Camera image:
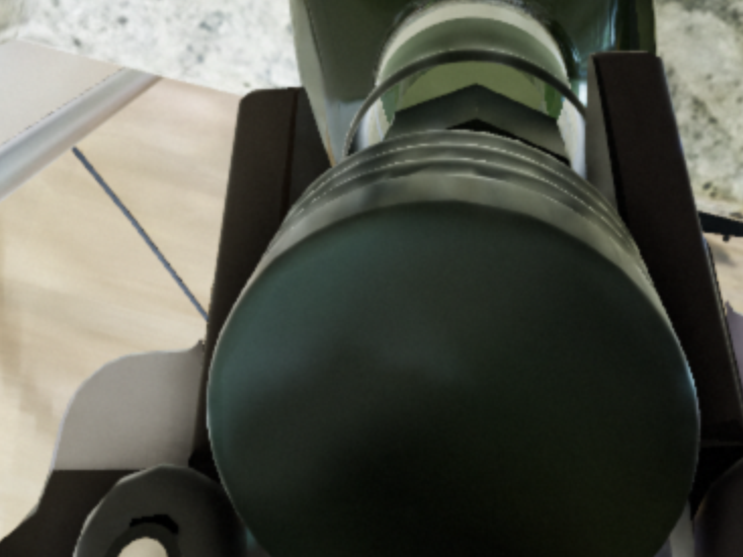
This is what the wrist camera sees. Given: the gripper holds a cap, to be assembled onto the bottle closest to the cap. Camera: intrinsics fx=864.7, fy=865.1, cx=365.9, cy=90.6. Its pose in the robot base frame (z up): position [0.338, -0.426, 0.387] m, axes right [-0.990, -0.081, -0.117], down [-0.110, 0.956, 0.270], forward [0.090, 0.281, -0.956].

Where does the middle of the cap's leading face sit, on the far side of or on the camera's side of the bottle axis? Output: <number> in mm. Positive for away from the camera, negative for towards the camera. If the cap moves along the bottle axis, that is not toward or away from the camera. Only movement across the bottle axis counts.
-3

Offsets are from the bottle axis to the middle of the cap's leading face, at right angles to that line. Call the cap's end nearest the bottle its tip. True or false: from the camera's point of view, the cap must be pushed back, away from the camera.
True

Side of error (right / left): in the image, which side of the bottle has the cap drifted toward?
Left

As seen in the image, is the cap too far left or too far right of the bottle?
Too far left

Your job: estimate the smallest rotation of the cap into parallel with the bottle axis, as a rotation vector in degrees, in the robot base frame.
[-2, -1, 0]

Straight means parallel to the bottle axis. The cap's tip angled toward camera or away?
away

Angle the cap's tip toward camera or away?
toward

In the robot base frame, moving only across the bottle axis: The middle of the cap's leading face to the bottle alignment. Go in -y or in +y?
+y

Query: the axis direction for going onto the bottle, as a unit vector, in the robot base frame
[0.00, 0.00, -1.00]

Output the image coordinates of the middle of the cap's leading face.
[451, 310]

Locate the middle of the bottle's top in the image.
[470, 237]

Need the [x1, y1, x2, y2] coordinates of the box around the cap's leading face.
[265, 126, 649, 477]

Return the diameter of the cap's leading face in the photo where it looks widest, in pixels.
385

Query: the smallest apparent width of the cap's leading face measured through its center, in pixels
347

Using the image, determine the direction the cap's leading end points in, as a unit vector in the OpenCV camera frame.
[0.12, -0.23, 0.97]

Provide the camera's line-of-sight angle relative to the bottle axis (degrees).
25

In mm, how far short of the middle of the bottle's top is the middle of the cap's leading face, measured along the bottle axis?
20 mm
